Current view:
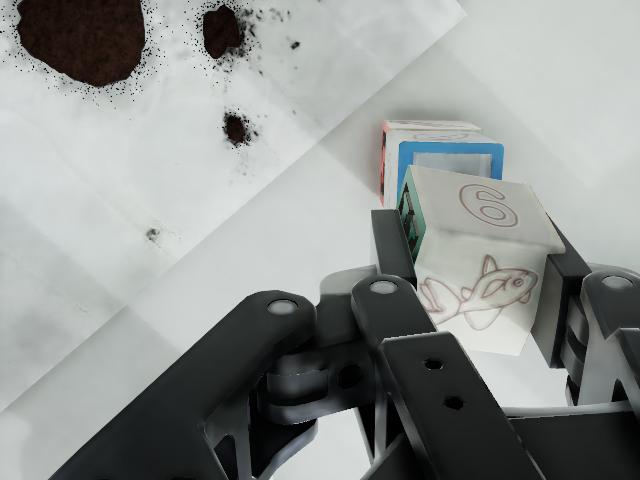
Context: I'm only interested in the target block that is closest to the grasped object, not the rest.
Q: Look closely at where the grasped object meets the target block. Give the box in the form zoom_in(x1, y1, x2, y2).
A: zoom_in(320, 100, 560, 340)
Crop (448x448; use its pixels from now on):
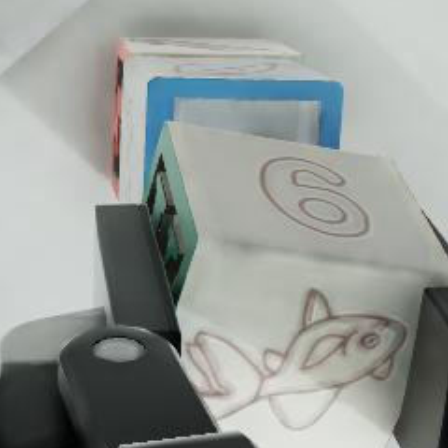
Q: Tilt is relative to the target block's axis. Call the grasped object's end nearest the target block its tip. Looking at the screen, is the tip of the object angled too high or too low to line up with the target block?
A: Too high
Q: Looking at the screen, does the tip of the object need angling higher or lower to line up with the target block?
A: Lower
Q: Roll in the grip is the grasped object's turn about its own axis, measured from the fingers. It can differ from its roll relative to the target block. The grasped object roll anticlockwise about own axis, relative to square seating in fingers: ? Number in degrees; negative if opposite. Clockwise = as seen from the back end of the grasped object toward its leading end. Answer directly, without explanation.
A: -11.8
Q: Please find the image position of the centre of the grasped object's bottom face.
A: [245, 234]
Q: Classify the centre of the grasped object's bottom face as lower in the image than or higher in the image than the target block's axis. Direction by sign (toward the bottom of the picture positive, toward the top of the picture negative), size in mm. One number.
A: 2.7
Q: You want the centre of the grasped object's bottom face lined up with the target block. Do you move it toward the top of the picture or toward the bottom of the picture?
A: Up
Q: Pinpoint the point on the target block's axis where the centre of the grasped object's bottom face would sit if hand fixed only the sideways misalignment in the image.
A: [278, 214]
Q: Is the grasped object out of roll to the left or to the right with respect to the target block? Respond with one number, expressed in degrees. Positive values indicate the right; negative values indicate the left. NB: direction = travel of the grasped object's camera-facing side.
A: 9.4
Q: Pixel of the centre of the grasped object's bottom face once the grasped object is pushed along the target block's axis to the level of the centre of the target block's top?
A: [211, 192]
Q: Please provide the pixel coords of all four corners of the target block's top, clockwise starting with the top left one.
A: [147, 76], [347, 80], [330, 269], [138, 266]
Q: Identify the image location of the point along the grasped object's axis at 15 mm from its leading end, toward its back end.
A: [266, 296]
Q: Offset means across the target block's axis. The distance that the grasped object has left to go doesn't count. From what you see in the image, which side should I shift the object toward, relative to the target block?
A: The right
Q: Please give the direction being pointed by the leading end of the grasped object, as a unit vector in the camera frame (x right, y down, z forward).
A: [-0.02, -0.53, 0.85]
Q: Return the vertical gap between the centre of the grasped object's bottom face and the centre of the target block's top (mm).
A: 26.5 mm
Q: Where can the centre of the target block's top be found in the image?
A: [240, 174]
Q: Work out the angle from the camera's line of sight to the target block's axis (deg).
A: 16.0°
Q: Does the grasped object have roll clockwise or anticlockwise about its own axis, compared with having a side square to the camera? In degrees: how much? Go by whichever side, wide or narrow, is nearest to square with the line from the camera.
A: Clockwise, 32.2°
